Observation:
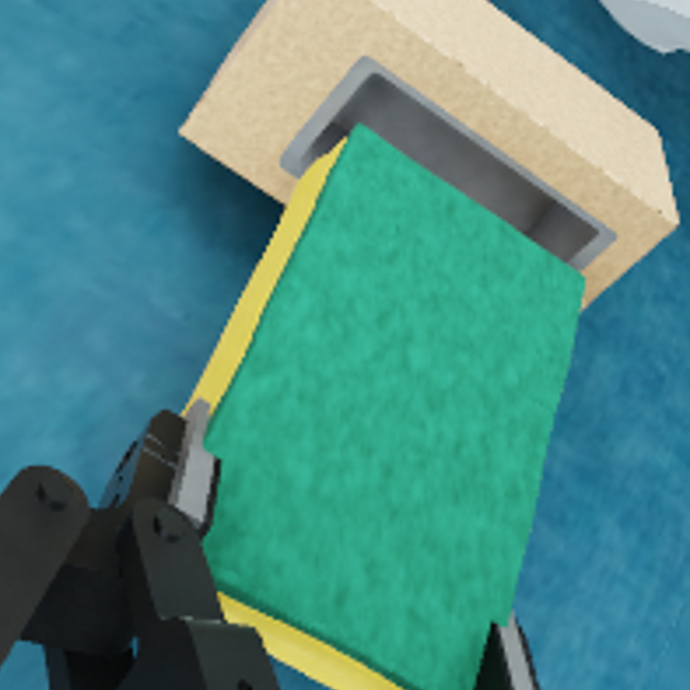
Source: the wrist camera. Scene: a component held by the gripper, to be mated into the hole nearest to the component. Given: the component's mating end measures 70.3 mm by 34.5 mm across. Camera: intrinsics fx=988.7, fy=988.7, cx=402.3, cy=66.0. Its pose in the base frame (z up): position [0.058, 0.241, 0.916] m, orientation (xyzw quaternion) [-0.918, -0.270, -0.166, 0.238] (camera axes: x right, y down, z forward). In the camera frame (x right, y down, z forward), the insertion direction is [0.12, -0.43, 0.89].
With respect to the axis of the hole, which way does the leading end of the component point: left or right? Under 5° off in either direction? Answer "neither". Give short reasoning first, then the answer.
Leading end at [440, 223]
50 mm back along its center line: [374, 402]
If it were straight, that would be at [421, 363]
The difference has a component of 42.3 px left
At about 4.73 px/mm, that's 42.3 / 4.73 = 8.9 mm
Its back end leans asin(8.9 / 50) = 10° that way, so its leading end points right
Final answer: Right
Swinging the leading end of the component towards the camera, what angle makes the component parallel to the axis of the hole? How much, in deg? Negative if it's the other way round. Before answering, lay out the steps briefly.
Leading end at [440, 223]
50 mm back along its center line: [374, 402]
If it were straight, that would be at [421, 363]
The difference has a component of 59.2 px farther from the camera
At about 3.56 px/mm, that's 59.2 / 3.56 = 16.6 mm
Its back end leans asin(16.6 / 50) = 19° that way, so its leading end points closer to the camera
Final answer: -19
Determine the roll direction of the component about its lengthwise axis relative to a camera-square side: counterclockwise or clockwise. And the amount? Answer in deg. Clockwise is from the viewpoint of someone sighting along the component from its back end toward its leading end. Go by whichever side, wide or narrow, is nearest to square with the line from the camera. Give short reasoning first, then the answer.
Across its leading end, its midline runs from [328, 147] to [546, 295]
Square to the camera, that would run from [313, 174] to [571, 273]
So it's rolled about 22° clockwise
Final answer: 22° clockwise
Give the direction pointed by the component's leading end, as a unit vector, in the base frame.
[-0.02, 0.98, -0.18]
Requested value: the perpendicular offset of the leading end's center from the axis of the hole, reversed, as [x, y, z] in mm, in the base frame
[-0.5, 0.8, 1.3]
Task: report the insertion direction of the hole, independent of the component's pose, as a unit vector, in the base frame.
[0.00, 0.84, -0.54]
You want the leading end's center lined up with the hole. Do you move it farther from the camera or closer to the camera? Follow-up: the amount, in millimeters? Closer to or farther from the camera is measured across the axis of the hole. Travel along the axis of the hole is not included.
1.6 mm closer
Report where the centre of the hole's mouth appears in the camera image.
[445, 199]
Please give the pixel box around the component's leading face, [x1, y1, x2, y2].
[299, 117, 588, 314]
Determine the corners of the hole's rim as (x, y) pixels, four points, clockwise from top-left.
[374, 68], [601, 231], [509, 316], [291, 166]
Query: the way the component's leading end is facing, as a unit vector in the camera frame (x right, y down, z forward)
[0.32, -0.67, 0.67]
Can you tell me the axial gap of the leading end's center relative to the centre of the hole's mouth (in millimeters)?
8.5
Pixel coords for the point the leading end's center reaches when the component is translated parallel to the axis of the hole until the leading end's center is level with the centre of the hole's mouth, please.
[443, 204]
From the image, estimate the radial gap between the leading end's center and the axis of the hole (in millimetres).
1.6
